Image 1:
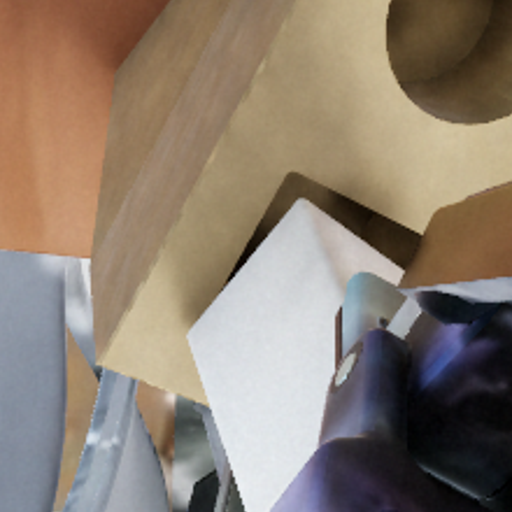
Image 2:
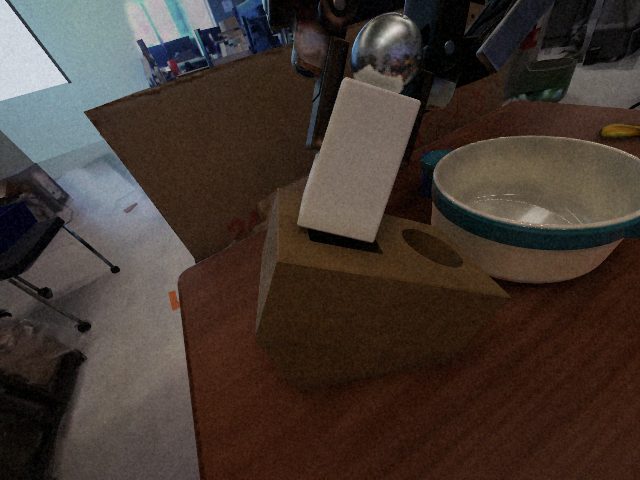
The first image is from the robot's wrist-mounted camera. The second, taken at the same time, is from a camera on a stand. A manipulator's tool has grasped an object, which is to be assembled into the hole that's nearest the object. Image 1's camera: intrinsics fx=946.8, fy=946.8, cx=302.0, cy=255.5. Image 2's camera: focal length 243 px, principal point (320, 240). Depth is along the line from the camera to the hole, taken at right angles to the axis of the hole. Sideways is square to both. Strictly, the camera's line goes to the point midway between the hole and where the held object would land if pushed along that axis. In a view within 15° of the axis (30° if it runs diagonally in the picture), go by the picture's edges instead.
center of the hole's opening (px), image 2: (340, 226)
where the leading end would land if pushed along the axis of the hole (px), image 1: (307, 306)
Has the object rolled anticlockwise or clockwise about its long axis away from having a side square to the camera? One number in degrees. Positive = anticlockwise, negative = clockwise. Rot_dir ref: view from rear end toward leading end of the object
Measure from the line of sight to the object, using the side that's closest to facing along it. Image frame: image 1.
31
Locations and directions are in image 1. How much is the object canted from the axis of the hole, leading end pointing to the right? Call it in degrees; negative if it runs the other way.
3
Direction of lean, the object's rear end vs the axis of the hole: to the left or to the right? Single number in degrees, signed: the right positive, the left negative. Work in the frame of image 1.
-3
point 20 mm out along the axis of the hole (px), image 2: (355, 191)
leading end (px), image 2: (334, 218)
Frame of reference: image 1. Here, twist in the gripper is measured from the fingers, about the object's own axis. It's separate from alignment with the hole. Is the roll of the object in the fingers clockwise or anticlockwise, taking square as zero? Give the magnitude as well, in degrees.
clockwise, 8°
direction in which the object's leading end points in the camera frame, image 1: [-0.18, -0.42, 0.89]
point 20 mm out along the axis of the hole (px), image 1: (351, 336)
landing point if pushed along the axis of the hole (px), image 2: (331, 224)
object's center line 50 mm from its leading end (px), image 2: (369, 109)
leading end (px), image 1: (311, 313)
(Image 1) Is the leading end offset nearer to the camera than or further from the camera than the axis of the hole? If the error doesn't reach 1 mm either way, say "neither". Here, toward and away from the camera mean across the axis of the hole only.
further
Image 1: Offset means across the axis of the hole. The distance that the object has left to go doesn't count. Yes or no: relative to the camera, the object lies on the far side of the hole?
Yes
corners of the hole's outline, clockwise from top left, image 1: (289, 168), (447, 247), (353, 395), (196, 332)
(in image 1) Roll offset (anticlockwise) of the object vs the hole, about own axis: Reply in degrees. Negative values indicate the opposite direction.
-9
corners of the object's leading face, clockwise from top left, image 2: (302, 197), (362, 212), (373, 244), (296, 226)
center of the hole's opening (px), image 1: (323, 289)
